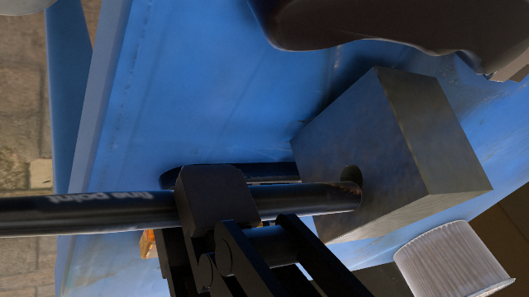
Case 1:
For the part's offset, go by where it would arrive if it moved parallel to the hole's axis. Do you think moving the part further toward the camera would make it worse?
Yes
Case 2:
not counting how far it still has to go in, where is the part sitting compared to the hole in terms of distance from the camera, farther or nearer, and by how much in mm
nearer, 2.9 mm
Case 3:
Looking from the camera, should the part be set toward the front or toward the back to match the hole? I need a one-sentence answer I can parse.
It should be set toward the back.
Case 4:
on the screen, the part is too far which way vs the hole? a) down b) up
a
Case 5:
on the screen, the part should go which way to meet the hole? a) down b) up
b
